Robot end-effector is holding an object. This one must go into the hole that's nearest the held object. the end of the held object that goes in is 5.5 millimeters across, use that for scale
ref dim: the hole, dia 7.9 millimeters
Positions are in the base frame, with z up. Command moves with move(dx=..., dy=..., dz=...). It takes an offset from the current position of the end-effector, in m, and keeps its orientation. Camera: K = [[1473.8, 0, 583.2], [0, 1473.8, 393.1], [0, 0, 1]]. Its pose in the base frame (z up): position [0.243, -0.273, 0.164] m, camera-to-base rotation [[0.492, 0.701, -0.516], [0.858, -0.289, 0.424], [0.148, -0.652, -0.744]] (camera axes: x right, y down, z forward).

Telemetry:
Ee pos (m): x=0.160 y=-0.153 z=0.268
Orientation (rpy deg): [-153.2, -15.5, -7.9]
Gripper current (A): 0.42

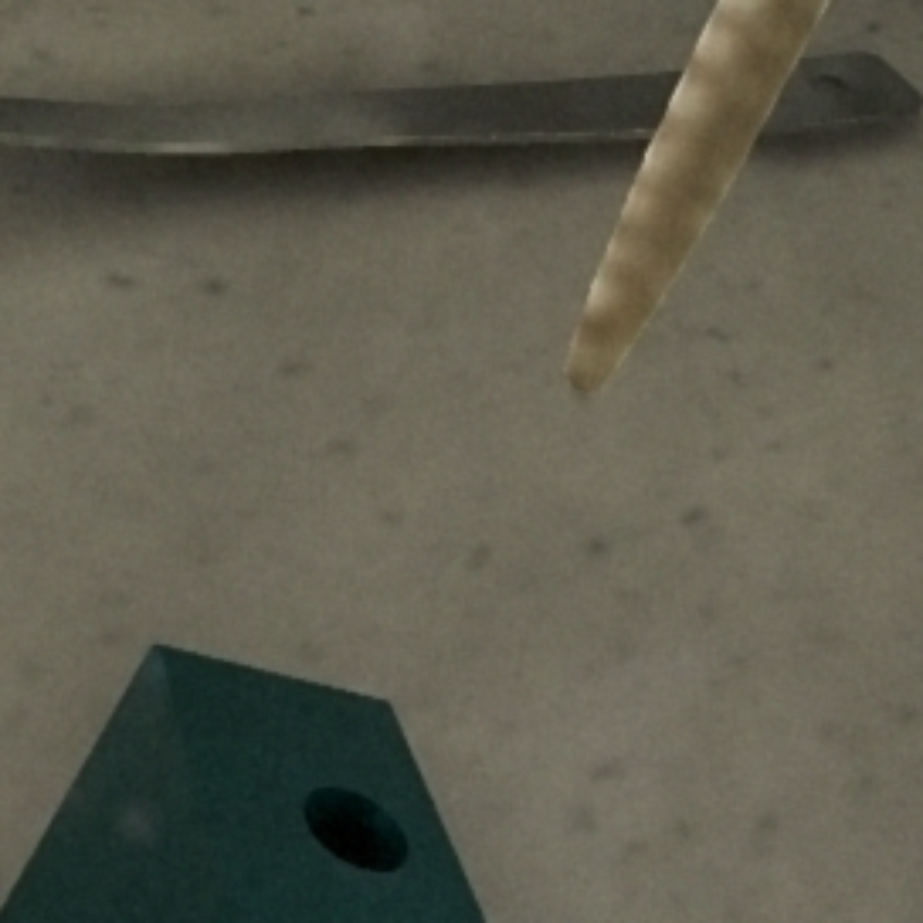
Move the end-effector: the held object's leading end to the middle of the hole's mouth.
move(dx=0.009, dy=-0.018, dz=-0.027)
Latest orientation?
[-153.2, -15.5, -7.9]
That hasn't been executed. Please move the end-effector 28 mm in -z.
move(dx=0.000, dy=0.000, dz=-0.028)
